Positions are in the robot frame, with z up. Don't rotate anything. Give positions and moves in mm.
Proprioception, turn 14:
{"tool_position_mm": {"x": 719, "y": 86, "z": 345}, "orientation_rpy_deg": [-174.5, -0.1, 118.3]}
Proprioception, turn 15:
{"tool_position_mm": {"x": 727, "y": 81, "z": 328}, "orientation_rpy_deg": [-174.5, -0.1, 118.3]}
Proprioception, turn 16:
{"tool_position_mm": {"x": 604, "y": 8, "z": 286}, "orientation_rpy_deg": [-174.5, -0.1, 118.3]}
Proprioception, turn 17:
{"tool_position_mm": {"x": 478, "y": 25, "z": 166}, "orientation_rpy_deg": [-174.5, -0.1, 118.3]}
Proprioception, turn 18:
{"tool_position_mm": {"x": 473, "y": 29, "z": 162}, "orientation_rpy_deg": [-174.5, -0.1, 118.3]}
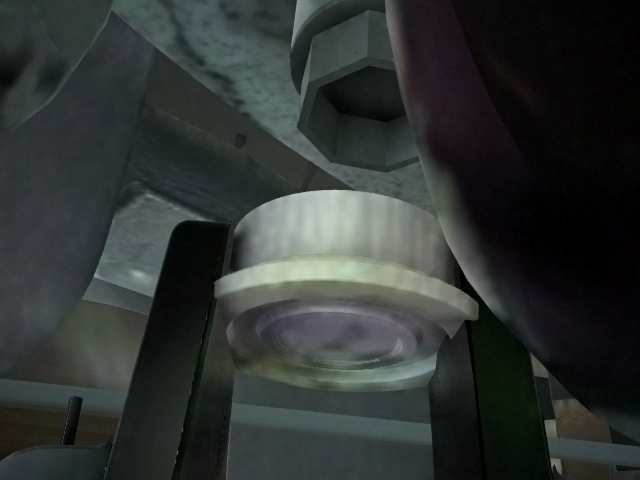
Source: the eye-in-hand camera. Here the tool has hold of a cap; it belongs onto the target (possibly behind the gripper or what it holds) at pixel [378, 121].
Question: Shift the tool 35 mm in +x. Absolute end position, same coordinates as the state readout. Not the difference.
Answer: {"x": 508, "y": 29, "z": 162}
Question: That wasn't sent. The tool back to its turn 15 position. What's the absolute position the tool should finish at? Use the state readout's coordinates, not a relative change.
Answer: {"x": 727, "y": 81, "z": 328}
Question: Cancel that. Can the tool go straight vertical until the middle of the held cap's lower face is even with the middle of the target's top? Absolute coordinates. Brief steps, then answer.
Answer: Now at {"x": 473, "y": 29, "z": 162}
Move by {"x": 0, "y": 0, "z": -21}
x: 473 + 0 = 473
y: 29 + 0 = 29
z: 162 - 21 = 141
Answer: {"x": 473, "y": 29, "z": 141}
